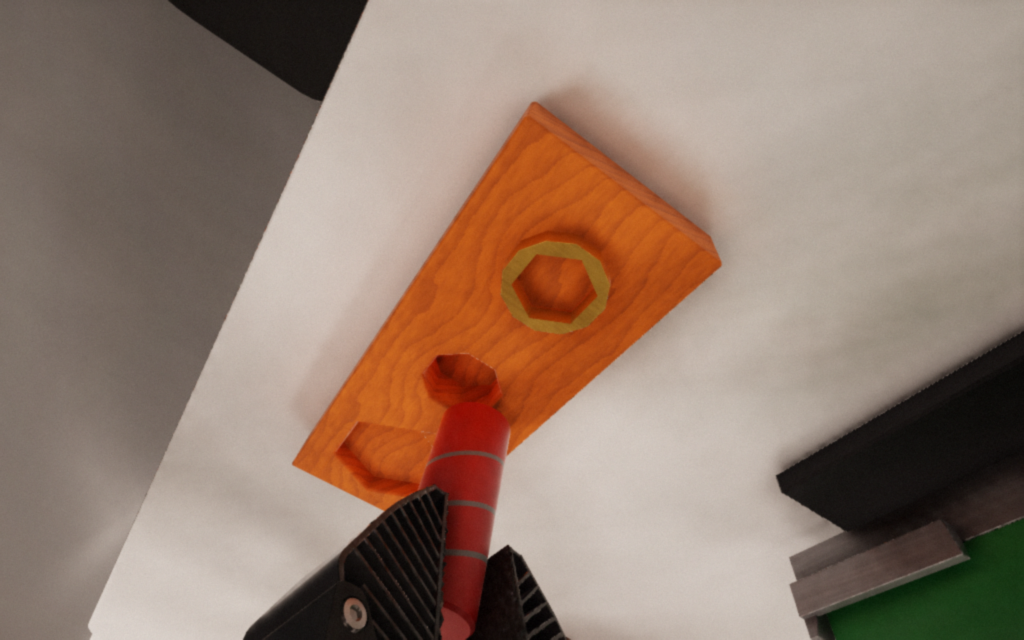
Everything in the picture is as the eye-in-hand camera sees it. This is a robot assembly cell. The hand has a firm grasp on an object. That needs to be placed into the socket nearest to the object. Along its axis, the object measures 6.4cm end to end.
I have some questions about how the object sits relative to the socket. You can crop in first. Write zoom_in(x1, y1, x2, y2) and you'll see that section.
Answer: zoom_in(350, 260, 630, 540)
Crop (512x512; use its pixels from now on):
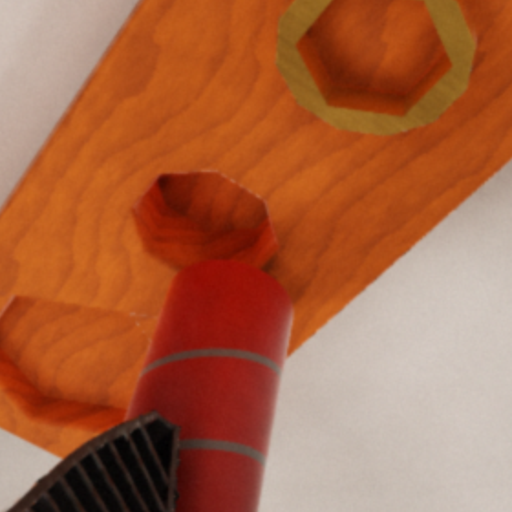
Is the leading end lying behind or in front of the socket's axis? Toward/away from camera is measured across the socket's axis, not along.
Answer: Behind
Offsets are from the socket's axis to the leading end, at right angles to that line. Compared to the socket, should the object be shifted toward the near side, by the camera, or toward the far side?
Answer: Toward the near side, 8 mm.
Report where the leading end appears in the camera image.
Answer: (230, 302)
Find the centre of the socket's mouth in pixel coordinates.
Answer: (203, 228)
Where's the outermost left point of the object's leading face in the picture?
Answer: (169, 284)
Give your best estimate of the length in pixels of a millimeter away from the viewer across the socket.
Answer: 3.8
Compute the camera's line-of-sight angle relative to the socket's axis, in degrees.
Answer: 44°
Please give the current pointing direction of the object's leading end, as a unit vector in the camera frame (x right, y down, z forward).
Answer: [0.13, -0.58, 0.81]
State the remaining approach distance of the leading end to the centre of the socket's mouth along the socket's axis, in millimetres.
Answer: 8 mm
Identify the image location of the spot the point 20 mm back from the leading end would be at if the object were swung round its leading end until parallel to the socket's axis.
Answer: (208, 388)
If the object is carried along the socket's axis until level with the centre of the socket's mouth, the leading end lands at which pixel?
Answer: (239, 271)
